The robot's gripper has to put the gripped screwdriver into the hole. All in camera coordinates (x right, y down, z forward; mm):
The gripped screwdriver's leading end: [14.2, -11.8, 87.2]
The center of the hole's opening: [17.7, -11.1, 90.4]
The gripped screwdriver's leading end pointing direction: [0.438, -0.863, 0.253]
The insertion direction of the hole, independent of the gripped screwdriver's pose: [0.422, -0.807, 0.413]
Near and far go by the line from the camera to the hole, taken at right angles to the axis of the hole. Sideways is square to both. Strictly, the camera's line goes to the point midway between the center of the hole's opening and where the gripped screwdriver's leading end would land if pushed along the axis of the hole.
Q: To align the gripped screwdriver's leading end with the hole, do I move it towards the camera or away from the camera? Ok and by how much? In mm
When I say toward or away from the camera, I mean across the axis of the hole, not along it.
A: away, 3 mm
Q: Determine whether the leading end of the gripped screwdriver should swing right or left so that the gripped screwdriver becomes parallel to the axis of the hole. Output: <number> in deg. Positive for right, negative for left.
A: -1
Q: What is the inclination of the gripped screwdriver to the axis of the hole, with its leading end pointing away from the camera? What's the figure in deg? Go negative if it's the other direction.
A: -10
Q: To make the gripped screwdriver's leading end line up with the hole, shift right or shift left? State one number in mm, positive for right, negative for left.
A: 3
